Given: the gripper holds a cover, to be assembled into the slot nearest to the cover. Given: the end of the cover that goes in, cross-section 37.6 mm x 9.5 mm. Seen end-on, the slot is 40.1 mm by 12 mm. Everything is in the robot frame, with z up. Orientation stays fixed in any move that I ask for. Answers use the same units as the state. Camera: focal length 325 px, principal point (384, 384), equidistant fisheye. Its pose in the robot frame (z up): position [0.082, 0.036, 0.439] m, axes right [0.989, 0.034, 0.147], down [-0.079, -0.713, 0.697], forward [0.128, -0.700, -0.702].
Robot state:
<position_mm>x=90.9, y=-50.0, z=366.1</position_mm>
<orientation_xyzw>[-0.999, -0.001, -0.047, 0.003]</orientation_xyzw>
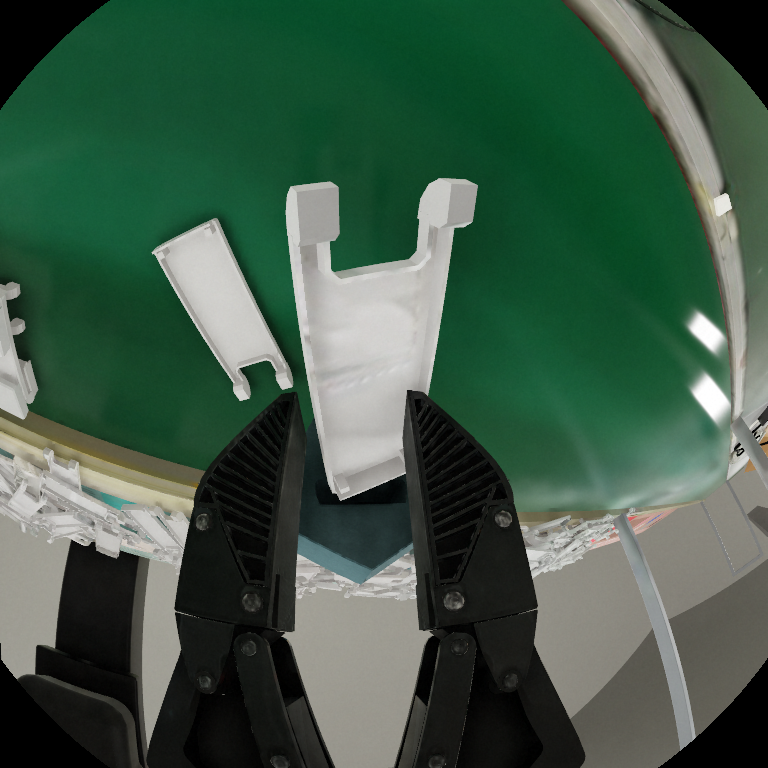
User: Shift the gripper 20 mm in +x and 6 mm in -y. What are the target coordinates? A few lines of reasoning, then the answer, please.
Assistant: Now at x=90.9, y=-50.0, z=366.1
Move by x=20.0, y=-6.0, z=0.0
x: 90.9 + 20.0 = 110.9
y: -50.0 - 6.0 = -56.0
z: 366.1 + 0.0 = 366.1
Answer: x=110.9, y=-56.0, z=366.1

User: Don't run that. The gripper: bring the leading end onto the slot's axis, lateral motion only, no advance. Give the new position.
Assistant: x=87.5, y=-49.4, z=367.5

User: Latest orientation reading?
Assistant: [-0.999, -0.001, -0.047, 0.003]
